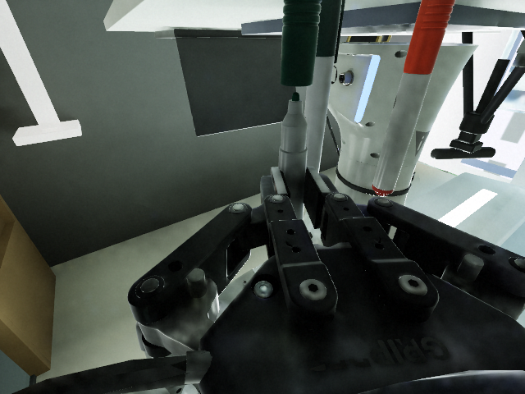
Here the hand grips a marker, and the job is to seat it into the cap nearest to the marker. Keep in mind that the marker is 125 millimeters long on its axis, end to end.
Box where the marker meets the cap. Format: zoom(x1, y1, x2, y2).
zoom(250, 50, 350, 150)
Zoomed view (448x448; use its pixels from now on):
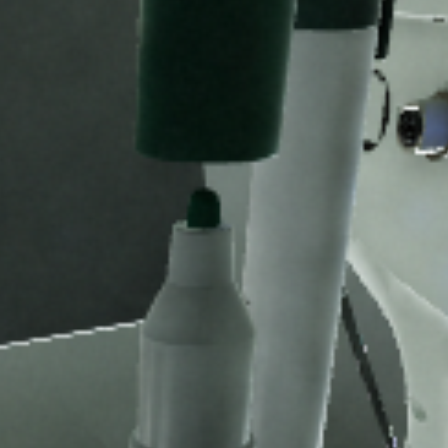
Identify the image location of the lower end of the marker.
(204, 188)
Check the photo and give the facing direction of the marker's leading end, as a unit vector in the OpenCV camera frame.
[-0.02, -0.84, -0.53]
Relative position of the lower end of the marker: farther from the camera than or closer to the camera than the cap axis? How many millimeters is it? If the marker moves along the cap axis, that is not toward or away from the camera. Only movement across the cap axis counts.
Unclear from this view: probably between 6.0 mm closer and 6.0 mm farther. I'd look again from closer, or from another side.
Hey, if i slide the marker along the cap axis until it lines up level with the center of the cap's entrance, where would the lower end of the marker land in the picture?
(207, 148)
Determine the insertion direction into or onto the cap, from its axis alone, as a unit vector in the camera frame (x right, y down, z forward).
[-0.01, -0.84, -0.54]
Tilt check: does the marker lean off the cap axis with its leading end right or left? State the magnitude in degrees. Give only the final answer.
left, 0.8°
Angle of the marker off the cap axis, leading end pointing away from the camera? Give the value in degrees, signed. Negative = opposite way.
0.0
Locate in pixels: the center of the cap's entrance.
(206, 151)
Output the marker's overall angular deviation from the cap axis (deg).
0.8°
